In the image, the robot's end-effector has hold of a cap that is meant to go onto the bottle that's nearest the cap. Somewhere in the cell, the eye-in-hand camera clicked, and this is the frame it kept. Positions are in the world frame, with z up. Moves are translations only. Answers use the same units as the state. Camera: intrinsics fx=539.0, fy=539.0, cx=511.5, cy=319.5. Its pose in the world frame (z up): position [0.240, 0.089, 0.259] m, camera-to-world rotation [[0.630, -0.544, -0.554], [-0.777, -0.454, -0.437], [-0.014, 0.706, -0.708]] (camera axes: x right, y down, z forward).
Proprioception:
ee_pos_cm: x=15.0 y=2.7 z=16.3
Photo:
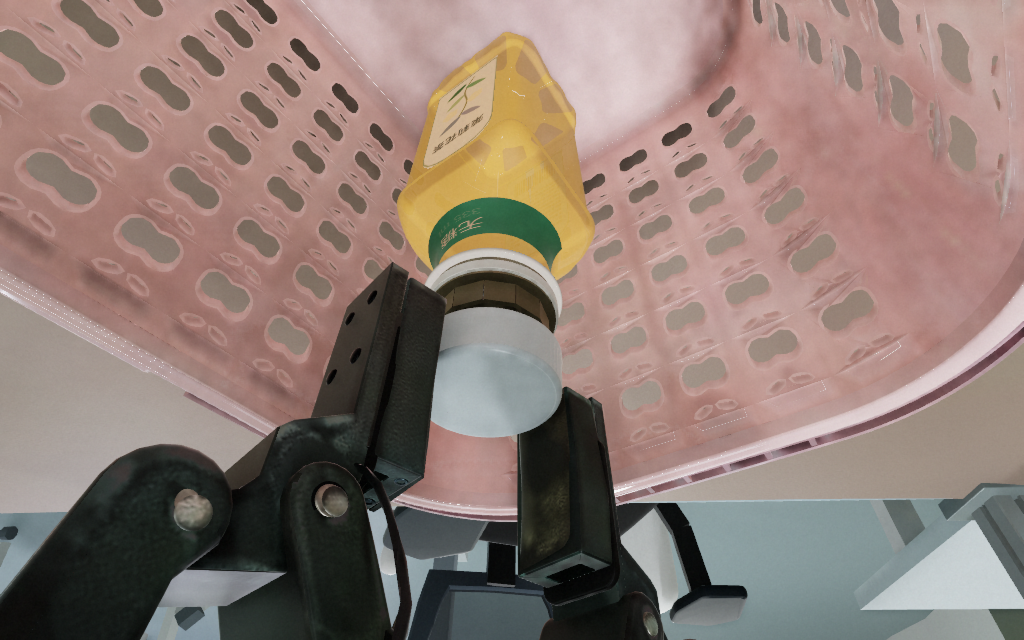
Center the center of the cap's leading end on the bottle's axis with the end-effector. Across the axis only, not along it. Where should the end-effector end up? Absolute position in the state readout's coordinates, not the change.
x=14.8 y=2.5 z=16.3
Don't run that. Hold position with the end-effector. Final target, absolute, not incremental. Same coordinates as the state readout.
x=15.0 y=2.7 z=16.3
